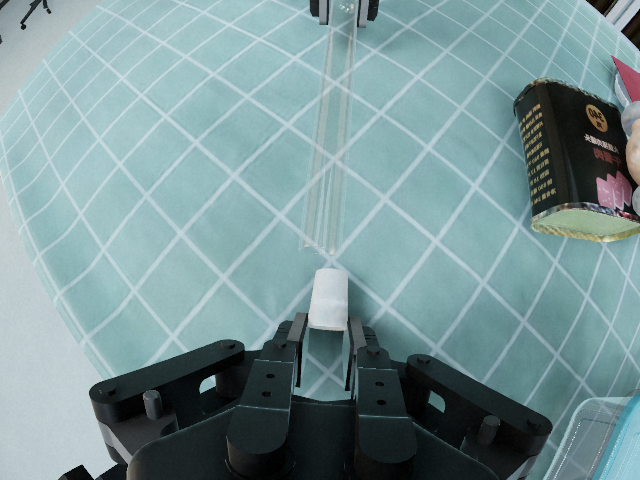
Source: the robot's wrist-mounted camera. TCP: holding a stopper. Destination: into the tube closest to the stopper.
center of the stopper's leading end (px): x=331, y=272
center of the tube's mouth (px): x=319, y=251
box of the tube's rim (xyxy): [300, 247, 339, 255]
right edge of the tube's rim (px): x=339, y=253
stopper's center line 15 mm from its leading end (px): x=329, y=301
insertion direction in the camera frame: [0.10, -0.97, 0.21]
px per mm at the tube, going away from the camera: 0.4
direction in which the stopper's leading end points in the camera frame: [0.09, -0.93, 0.36]

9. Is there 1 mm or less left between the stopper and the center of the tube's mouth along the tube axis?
no
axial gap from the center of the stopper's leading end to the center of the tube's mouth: 7.7 mm
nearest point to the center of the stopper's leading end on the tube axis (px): x=317, y=268
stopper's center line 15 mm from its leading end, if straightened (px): x=328, y=302
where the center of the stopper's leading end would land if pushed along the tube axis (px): x=333, y=257

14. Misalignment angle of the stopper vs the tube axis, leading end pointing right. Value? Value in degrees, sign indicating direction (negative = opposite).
0

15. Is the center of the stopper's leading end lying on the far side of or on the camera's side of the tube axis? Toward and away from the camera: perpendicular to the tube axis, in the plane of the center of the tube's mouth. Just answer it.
far side

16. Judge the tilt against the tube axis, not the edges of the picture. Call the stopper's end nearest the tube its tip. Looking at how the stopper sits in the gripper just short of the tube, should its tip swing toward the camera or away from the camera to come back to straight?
Its tip should swing 9° toward the camera.
